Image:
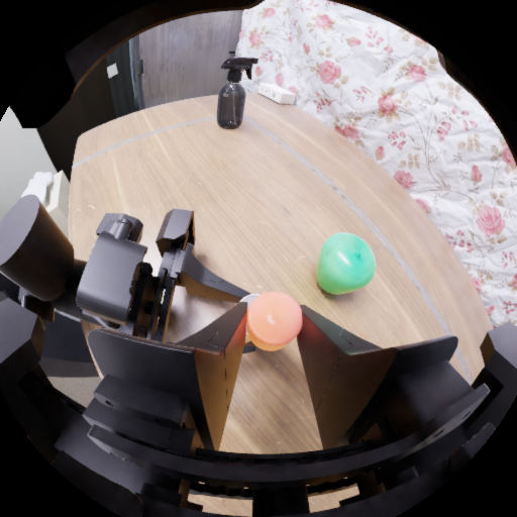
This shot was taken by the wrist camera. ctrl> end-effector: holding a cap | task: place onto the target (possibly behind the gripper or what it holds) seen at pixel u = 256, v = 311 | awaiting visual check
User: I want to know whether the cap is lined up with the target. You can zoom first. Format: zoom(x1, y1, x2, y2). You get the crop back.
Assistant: zoom(190, 270, 330, 410)
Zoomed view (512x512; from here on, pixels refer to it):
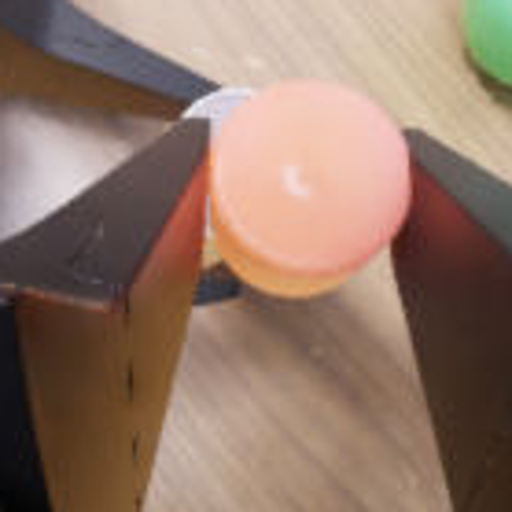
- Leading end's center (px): (295, 212)
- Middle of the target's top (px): (241, 154)
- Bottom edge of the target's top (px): (241, 223)
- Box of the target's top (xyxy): [171, 88, 309, 222]
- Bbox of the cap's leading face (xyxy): [209, 133, 379, 296]
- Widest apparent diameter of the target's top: 141 px
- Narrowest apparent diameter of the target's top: 131 px
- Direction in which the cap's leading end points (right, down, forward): [-0.03, 0.53, 0.85]
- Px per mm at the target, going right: 5.6
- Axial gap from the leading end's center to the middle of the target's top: 10.1 mm
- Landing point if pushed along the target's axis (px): (282, 221)
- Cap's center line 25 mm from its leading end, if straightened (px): (338, 183)
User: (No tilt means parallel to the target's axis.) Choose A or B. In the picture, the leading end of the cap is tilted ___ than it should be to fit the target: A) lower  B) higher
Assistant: A
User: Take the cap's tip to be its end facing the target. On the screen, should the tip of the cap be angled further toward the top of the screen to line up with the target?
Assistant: Yes
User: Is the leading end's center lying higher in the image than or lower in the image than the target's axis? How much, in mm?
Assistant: Lower, 11.9 mm
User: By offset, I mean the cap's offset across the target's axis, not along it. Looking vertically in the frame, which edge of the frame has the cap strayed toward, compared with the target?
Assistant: The bottom edge
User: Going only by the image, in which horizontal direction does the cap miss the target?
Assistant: Rightward
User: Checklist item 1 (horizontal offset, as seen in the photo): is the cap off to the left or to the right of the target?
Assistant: Right
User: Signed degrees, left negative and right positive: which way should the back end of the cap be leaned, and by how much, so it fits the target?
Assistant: +8°
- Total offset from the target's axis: 13.9 mm
